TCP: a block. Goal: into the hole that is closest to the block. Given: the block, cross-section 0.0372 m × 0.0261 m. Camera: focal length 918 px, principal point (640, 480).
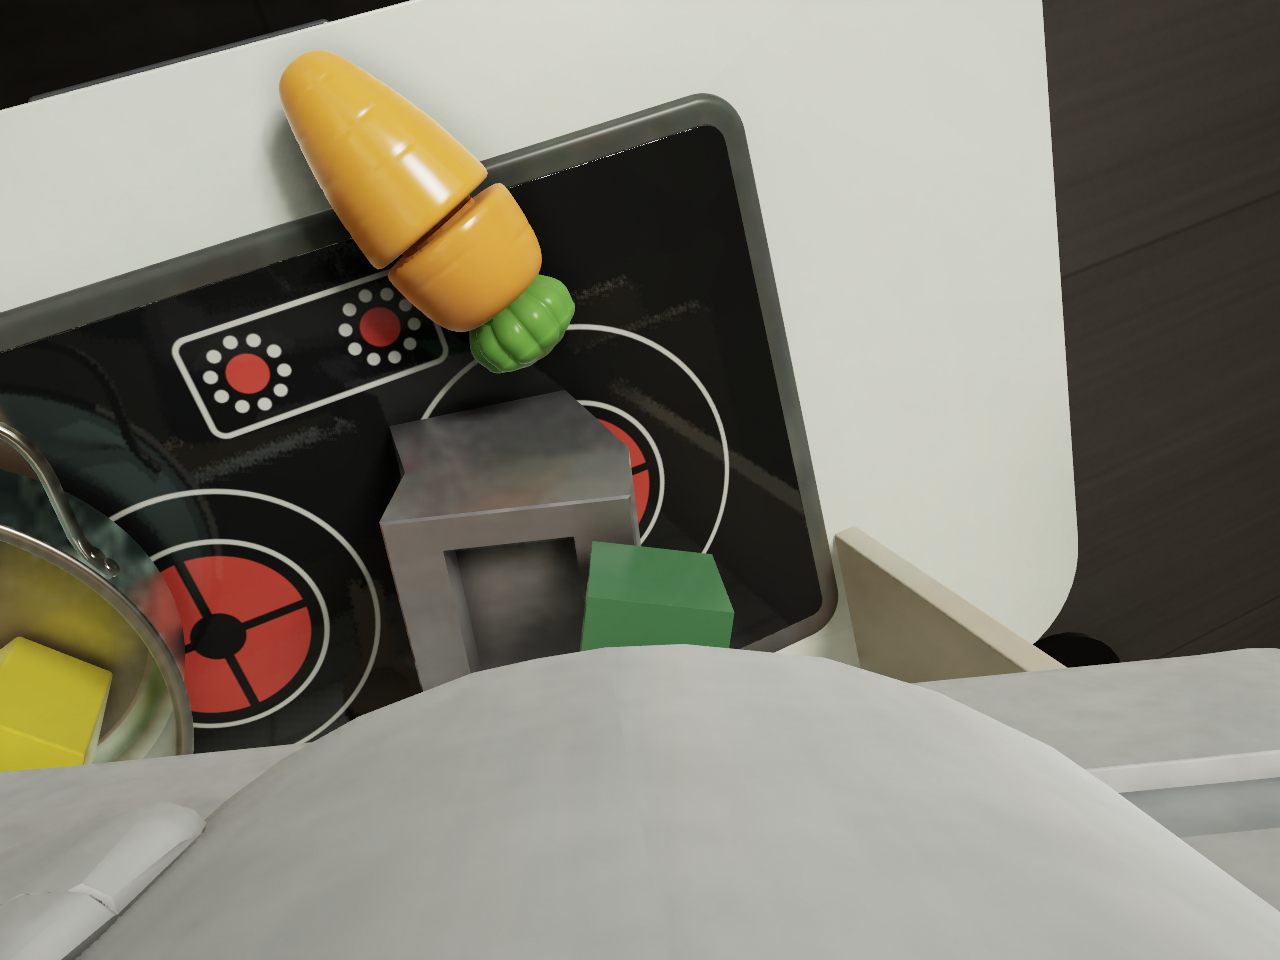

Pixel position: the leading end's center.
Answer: (641, 628)
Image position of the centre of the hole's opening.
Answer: (522, 620)
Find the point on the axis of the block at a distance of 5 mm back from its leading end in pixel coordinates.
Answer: (642, 636)
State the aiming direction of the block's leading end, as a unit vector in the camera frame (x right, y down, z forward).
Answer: [-0.03, -0.20, 0.98]
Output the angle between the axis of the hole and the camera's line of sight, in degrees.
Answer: 33 degrees
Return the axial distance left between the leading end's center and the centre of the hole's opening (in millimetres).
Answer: 10 mm
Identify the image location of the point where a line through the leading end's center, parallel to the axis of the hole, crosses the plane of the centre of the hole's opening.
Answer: (640, 603)
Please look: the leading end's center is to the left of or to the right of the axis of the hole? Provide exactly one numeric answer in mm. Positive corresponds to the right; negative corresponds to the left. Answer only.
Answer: 27
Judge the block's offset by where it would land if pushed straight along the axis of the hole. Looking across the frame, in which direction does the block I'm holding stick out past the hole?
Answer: To the right.
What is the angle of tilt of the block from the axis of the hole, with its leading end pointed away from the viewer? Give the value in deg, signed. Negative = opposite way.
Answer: 13
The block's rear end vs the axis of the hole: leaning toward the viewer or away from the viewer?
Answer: Toward
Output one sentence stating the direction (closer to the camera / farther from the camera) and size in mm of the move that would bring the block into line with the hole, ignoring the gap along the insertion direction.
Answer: Move it 6 mm farther from the camera.
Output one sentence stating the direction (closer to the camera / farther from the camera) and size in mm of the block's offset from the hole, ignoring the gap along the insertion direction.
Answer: The block is 6 mm closer to the camera.
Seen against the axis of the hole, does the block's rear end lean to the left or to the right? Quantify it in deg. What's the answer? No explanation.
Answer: Left, 1 degree
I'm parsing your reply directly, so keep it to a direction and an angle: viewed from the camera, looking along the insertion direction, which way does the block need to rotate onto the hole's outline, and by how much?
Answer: counterclockwise 14°
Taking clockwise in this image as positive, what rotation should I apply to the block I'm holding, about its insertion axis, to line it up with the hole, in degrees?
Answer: -14°
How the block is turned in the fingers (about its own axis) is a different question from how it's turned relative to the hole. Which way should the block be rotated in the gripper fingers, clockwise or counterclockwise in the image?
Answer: Counterclockwise
